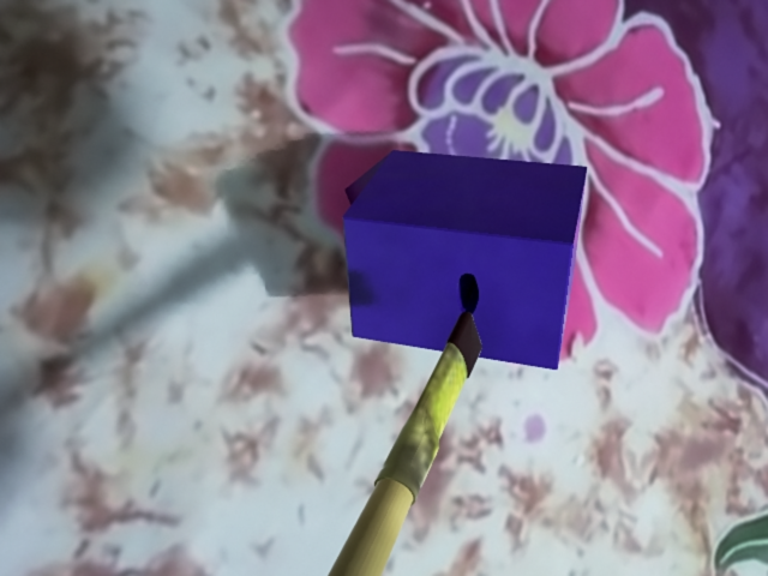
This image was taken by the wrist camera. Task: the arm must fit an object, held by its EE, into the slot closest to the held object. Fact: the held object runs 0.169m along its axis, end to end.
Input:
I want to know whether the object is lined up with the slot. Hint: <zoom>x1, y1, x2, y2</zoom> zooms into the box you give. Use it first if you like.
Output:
<zoom>350, 180, 620, 450</zoom>
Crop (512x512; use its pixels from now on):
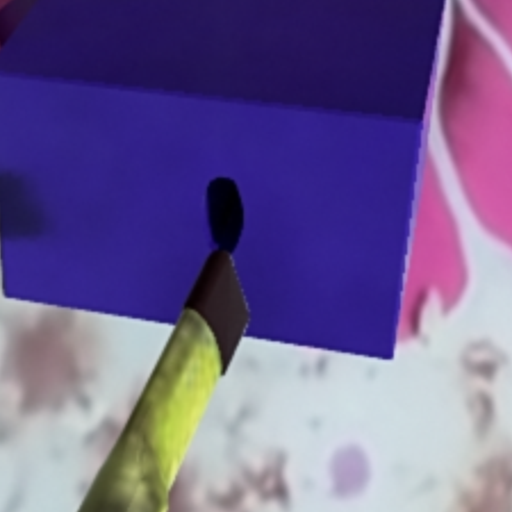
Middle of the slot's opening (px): (222, 216)
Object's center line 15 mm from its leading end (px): (184, 379)
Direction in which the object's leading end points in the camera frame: [0.39, -0.60, 0.70]
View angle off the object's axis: 45.1°
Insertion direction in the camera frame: [0.30, -0.54, 0.79]
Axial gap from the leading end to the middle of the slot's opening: 16.8 mm
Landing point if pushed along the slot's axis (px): (260, 198)
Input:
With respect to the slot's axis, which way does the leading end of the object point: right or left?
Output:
Right
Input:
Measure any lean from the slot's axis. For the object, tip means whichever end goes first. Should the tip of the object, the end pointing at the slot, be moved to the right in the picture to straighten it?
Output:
No
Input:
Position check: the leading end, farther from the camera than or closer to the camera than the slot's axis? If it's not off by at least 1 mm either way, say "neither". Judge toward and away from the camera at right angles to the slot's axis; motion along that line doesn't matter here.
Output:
Closer
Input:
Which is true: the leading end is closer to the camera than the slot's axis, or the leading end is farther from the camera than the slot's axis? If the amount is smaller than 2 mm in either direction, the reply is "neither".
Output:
Closer
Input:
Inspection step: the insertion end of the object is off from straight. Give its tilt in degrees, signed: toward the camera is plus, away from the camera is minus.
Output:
7.1°
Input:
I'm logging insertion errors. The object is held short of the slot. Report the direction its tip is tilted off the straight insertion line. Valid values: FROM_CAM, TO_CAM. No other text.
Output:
TO_CAM
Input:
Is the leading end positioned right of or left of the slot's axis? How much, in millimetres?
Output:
3.5 mm right
